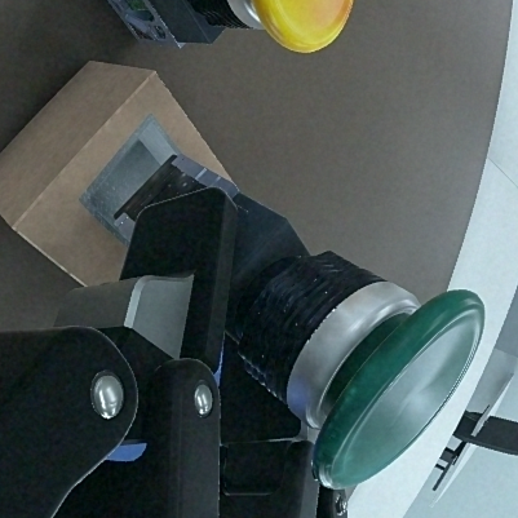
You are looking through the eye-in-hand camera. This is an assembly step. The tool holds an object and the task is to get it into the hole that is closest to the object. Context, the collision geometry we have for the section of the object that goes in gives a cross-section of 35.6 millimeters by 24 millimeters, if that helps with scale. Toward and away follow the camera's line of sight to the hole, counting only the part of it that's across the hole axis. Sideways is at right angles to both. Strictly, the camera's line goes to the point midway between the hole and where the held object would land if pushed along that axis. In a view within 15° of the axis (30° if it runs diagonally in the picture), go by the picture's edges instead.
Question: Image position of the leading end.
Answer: (178, 224)
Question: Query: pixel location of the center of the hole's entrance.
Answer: (156, 202)
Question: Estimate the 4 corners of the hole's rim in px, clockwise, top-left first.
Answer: (151, 122), (216, 205), (162, 273), (83, 198)
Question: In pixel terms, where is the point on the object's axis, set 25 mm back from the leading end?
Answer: (231, 267)
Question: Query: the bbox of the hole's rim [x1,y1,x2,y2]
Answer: [83, 122, 216, 273]
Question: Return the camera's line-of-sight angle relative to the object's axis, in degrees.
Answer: 38
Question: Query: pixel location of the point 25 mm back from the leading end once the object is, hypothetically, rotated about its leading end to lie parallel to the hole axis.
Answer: (245, 259)
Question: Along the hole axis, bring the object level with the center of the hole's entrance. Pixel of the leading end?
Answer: (153, 210)
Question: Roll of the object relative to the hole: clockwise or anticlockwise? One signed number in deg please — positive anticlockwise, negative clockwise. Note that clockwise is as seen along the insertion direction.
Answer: -1
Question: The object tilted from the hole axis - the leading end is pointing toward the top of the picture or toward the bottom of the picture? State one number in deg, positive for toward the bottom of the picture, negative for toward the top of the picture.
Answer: -7
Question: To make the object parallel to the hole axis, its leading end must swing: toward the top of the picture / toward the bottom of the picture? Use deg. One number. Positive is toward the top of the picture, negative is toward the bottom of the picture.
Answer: -7
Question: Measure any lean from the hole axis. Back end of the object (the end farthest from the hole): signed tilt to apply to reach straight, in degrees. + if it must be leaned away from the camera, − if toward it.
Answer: 6°
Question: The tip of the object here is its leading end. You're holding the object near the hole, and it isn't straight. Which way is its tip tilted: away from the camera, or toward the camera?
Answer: away
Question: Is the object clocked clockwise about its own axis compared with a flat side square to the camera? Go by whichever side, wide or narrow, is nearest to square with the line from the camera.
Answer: yes
